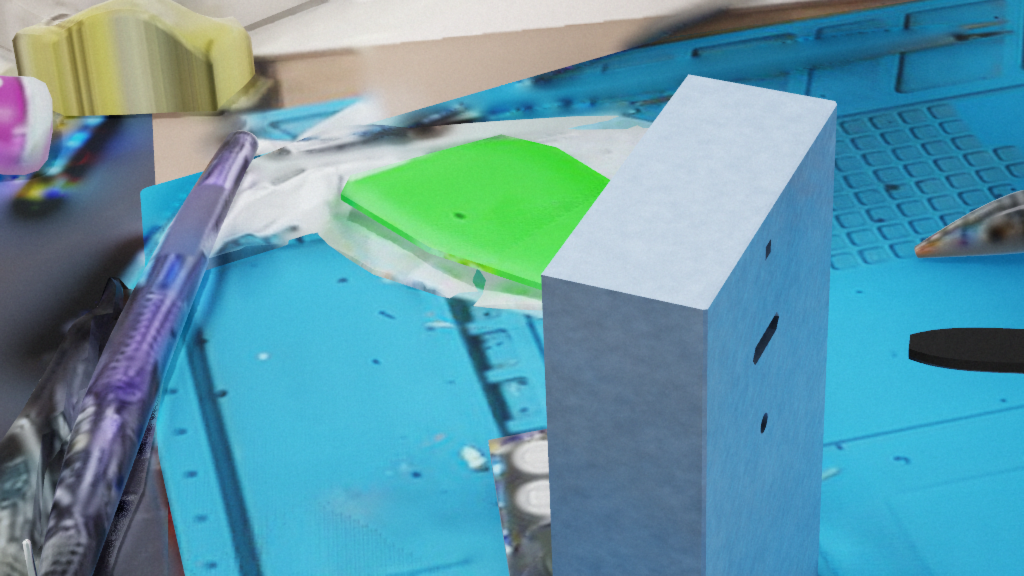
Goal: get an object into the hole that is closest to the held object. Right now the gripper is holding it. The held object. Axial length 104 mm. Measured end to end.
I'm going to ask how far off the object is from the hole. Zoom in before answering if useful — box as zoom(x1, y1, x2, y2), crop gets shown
zoom(634, 140, 1024, 530)
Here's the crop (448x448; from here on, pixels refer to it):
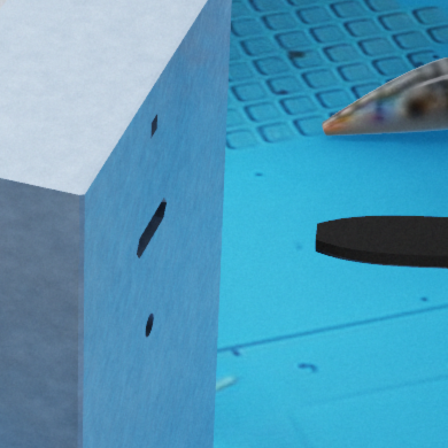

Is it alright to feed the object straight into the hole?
Not yet. Tilt the object's rear end 10.0° toward the bottom of the picture and 7.7° toward the viewer, pivoting on its leading end. Move the object 4 mm toward the bottom of the picture and 1 mm toward the viewer. Then slide it straight in.

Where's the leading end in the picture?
(316, 237)

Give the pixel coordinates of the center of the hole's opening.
(151, 227)

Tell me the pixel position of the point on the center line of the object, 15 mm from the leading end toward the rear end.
(421, 241)

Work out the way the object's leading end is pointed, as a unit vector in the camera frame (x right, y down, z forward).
[-0.98, -0.04, 0.22]

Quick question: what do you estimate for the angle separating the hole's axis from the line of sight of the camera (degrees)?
75.4°

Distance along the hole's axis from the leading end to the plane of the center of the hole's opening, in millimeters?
24 mm

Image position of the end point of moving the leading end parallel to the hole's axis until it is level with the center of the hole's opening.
(159, 203)

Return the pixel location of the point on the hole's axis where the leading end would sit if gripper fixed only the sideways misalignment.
(309, 262)
